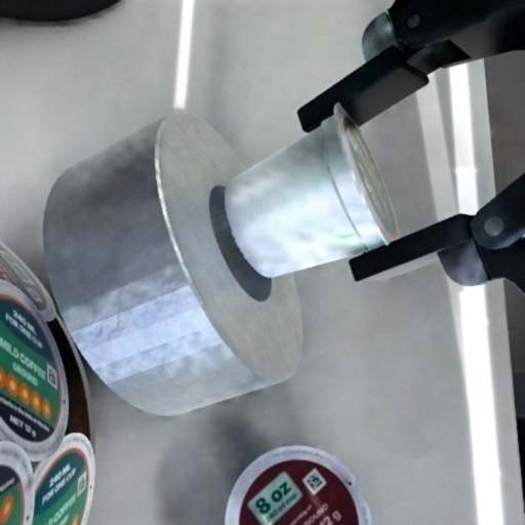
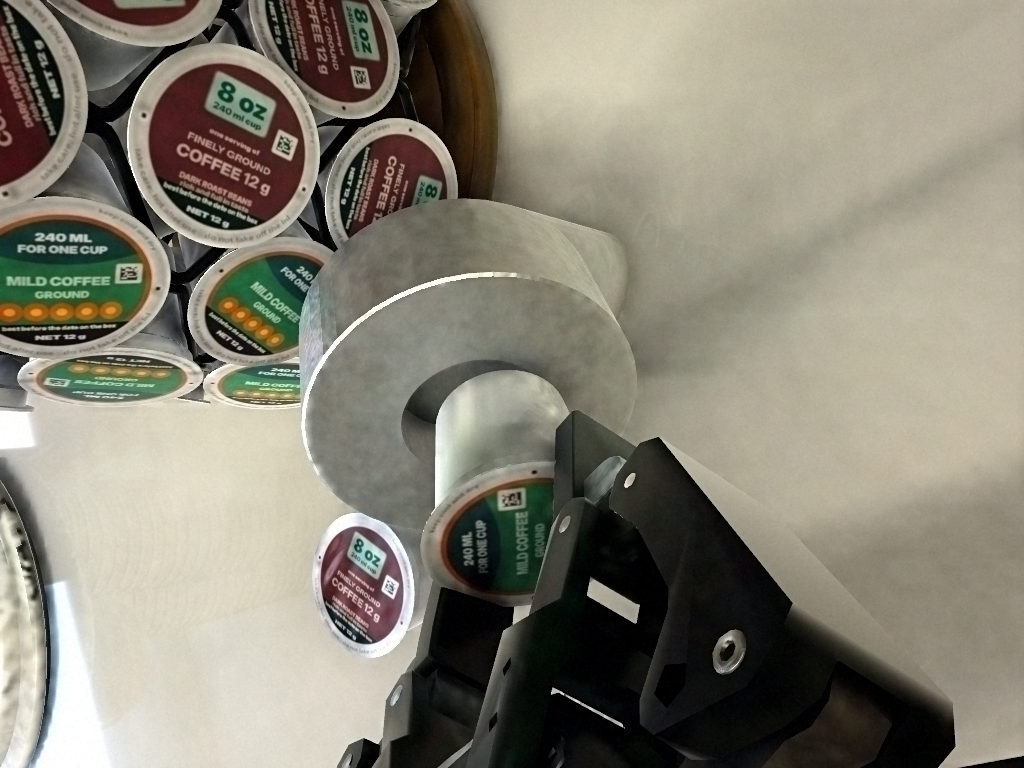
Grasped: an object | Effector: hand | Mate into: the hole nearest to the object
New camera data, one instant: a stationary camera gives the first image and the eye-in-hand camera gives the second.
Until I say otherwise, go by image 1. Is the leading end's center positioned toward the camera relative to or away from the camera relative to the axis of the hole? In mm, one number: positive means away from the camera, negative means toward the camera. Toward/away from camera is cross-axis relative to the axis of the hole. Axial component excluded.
5.8
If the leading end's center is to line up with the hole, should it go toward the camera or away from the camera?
toward
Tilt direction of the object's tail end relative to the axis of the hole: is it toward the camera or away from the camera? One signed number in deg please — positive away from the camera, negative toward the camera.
-4
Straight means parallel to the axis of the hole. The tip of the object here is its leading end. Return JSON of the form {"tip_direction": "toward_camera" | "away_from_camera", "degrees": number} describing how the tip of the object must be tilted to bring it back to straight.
{"tip_direction": "toward_camera", "degrees": 4}
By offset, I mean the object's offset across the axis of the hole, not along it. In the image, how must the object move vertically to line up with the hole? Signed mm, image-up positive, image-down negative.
-3.1 mm
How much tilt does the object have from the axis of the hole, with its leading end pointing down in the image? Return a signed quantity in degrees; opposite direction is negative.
0
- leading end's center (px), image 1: (249, 229)
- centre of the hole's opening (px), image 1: (242, 242)
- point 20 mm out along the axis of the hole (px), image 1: (296, 220)
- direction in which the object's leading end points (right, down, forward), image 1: [-0.86, 0.34, 0.38]
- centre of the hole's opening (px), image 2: (476, 419)
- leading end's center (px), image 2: (500, 417)
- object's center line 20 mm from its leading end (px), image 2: (511, 468)
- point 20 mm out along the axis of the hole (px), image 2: (489, 469)
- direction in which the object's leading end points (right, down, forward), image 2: [-0.16, -0.62, 0.77]
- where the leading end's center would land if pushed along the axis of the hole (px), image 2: (498, 413)
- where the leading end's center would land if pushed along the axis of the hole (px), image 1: (244, 232)
